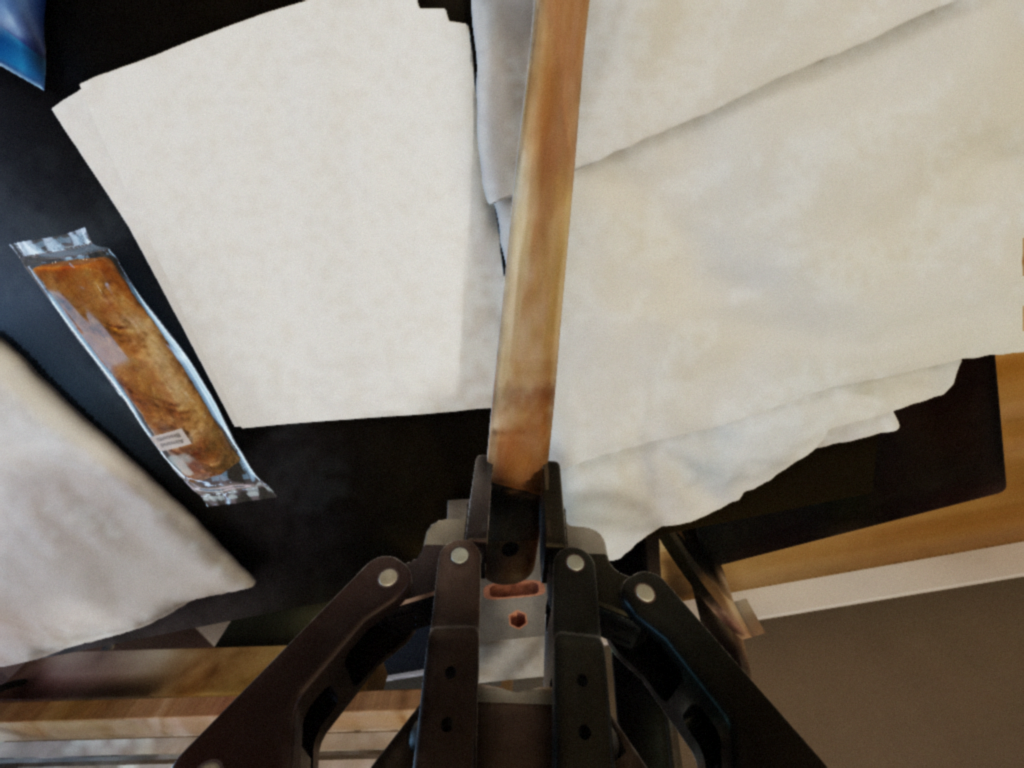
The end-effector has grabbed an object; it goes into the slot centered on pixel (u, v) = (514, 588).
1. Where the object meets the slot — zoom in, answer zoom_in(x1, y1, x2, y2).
zoom_in(310, 420, 620, 730)
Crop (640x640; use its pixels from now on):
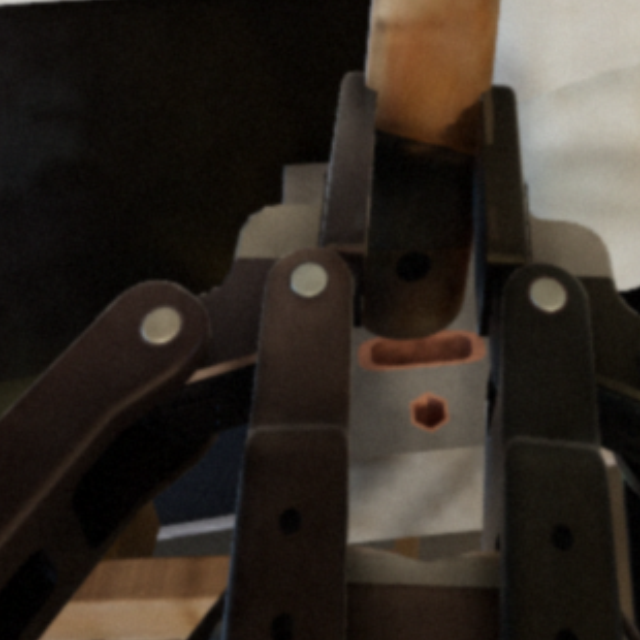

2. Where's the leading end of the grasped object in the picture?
(405, 326)

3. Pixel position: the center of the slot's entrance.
(421, 348)

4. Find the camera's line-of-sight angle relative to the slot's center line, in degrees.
37

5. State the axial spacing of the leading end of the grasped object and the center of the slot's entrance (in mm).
24.2

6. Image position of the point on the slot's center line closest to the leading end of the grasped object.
(423, 275)

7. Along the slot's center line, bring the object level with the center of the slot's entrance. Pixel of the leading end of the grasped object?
(404, 401)

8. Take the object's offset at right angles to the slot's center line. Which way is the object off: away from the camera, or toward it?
toward

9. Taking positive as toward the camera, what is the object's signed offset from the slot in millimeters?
+13.2 mm

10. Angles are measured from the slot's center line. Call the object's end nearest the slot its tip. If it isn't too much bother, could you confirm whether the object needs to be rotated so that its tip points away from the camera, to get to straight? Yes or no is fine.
Yes

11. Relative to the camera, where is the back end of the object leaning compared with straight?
Away from the camera

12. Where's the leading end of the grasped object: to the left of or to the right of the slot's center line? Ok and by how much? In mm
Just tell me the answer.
3.6 mm left

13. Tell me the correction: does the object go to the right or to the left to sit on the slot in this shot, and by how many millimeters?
To the right, 3.6 millimeters

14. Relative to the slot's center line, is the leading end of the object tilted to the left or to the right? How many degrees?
3° left

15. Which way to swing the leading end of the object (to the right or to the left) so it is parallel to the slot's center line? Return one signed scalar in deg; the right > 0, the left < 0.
+3
